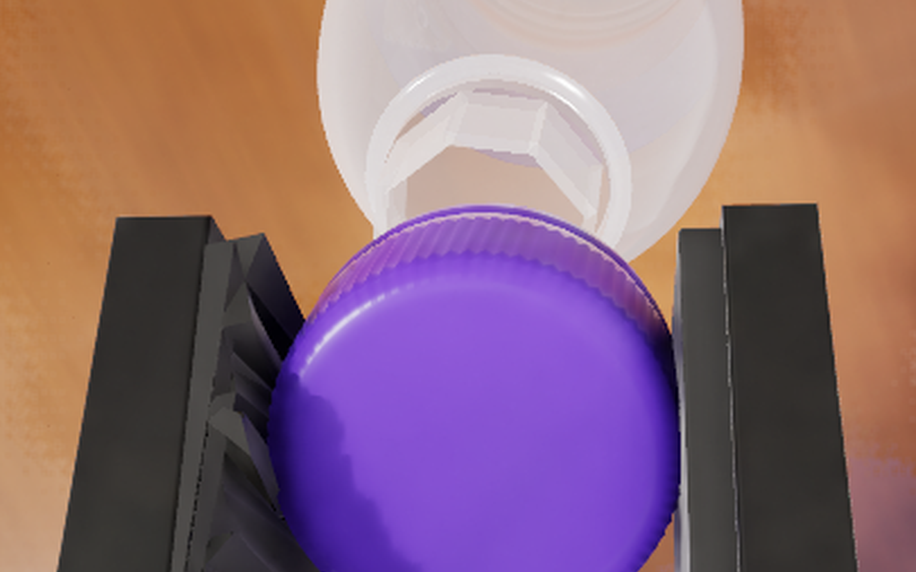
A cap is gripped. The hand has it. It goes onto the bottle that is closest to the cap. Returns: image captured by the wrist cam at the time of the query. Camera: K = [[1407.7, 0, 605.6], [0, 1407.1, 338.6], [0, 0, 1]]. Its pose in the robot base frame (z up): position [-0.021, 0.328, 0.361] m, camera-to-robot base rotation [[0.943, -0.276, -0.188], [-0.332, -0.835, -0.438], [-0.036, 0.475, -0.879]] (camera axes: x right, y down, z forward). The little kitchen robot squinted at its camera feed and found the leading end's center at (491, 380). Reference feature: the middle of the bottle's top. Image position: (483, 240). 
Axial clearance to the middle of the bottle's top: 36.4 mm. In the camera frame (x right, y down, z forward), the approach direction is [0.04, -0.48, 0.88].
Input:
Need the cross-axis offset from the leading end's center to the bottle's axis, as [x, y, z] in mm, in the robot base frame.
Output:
[-6.0, -2.3, 0.0]
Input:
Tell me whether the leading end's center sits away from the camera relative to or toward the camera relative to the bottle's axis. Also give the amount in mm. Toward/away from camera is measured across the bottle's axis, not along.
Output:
5 mm toward
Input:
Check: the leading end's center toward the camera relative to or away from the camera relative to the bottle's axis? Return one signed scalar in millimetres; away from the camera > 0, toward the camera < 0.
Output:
-5
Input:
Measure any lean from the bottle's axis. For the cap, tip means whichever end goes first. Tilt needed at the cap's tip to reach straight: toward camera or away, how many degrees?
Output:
Toward, 10°
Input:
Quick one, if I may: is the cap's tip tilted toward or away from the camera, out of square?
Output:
Away
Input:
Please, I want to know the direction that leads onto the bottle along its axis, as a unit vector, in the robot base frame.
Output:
[0.00, 0.00, -1.00]
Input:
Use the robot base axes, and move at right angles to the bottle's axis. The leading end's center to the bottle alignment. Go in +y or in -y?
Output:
-y
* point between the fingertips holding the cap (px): (484, 304)
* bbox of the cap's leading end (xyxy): [306, 200, 675, 545]
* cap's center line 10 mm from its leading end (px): (482, 427)
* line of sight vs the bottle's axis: 25°
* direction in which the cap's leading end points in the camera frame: [-0.01, -0.33, 0.95]
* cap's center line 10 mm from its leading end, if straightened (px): (477, 447)
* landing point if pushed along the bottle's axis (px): (529, 204)
